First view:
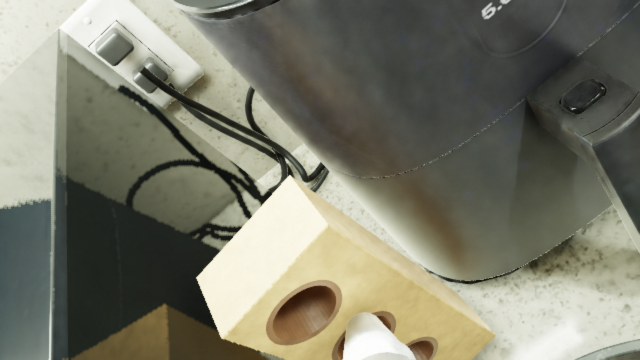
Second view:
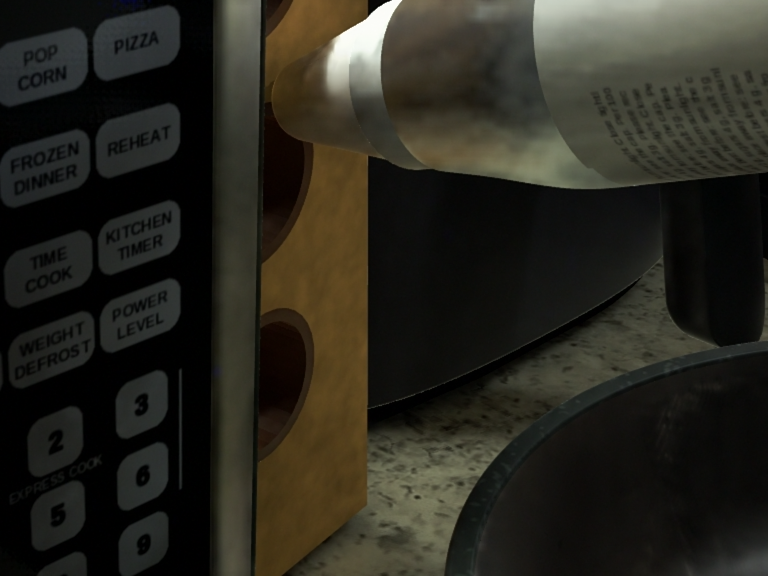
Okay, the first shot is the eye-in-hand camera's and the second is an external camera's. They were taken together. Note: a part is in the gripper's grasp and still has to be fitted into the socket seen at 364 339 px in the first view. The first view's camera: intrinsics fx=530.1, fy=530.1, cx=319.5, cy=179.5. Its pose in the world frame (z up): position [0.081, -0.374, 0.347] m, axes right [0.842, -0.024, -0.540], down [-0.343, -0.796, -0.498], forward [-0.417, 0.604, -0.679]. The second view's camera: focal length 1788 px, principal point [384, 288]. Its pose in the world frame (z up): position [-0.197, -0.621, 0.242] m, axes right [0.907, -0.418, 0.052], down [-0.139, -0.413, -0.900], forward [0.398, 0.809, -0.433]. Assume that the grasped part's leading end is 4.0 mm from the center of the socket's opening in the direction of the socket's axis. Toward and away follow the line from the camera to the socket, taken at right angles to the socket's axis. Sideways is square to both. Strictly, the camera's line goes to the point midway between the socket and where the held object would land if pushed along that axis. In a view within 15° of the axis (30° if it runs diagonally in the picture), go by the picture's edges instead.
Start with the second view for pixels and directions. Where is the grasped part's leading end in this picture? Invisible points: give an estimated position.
[295, 101]
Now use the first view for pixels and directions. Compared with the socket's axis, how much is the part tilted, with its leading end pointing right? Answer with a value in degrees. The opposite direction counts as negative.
+11
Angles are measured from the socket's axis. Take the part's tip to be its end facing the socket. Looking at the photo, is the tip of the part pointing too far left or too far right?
It's pointing too far right.
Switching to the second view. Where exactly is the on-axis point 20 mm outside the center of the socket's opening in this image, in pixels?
[325, 210]
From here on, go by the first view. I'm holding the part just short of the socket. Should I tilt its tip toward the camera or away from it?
Toward the camera.
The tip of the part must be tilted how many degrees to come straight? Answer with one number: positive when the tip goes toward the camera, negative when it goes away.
+20°
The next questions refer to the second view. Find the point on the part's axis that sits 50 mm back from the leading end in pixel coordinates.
[456, 74]
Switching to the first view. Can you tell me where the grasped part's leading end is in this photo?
[362, 324]
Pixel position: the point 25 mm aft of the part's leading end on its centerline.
[372, 354]
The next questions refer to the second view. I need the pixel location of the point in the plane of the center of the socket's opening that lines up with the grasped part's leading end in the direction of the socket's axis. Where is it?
[281, 97]
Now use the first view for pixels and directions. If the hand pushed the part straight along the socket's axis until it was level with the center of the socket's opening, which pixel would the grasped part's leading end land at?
[358, 318]
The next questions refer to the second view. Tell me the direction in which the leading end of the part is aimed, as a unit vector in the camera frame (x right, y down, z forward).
[-0.71, 0.04, 0.70]
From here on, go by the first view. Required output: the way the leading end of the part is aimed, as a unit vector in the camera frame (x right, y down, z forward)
[-0.13, -0.36, 0.92]
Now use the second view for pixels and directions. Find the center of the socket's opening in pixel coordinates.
[256, 187]
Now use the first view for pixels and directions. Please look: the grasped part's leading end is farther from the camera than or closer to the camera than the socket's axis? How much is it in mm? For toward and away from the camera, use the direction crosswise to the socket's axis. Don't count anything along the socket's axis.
Closer, 21.0 mm
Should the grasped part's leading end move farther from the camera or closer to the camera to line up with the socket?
Farther
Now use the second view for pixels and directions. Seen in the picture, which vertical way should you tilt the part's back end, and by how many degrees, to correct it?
Down, 17°
